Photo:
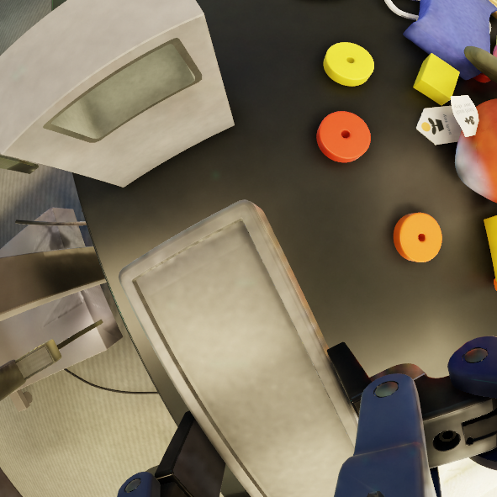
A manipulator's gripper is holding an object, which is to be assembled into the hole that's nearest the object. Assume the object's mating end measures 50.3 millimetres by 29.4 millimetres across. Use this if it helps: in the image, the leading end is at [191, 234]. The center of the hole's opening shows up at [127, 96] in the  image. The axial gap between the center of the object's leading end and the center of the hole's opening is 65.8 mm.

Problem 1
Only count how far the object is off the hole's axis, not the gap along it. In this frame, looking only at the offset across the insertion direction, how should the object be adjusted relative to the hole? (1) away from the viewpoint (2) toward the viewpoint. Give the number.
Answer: 1
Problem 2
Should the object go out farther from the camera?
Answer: Yes
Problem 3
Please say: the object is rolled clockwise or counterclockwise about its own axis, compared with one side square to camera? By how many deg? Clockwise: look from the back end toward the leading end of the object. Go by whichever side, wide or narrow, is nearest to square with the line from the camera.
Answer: counterclockwise, 13°
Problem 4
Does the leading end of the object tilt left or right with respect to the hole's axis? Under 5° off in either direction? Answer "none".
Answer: none
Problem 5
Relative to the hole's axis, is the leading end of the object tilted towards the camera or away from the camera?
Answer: away
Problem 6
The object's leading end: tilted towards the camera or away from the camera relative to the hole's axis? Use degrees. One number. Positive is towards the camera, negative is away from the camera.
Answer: -2
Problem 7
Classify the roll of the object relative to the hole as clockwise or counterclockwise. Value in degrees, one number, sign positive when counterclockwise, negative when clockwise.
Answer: 0
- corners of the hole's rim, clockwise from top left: [50, 122], [177, 40], [196, 81], [93, 143]
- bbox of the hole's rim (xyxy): [50, 40, 196, 143]
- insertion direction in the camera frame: [-0.43, -0.87, -0.26]
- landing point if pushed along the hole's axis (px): [124, 87]
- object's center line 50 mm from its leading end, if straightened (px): [257, 360]
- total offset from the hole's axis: 0.006 m
